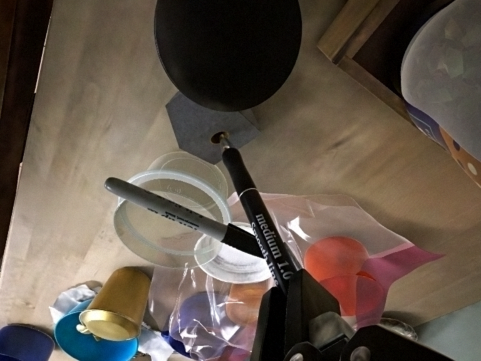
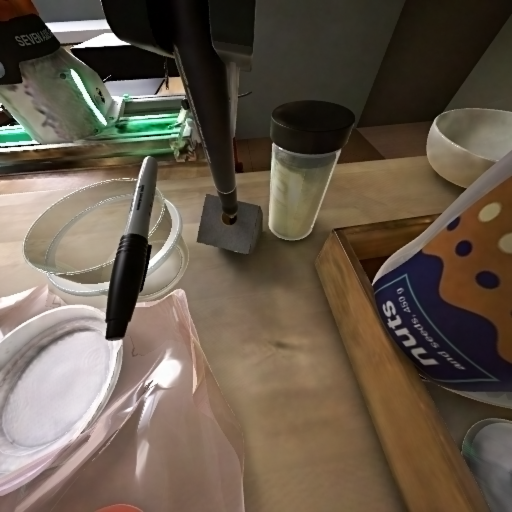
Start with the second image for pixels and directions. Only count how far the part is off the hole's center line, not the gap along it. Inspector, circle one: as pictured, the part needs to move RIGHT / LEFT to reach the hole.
Left
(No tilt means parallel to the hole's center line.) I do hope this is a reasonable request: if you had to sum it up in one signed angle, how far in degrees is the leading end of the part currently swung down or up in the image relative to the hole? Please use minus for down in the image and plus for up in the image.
-11°
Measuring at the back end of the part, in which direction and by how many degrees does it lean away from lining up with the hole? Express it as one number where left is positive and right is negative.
-9°
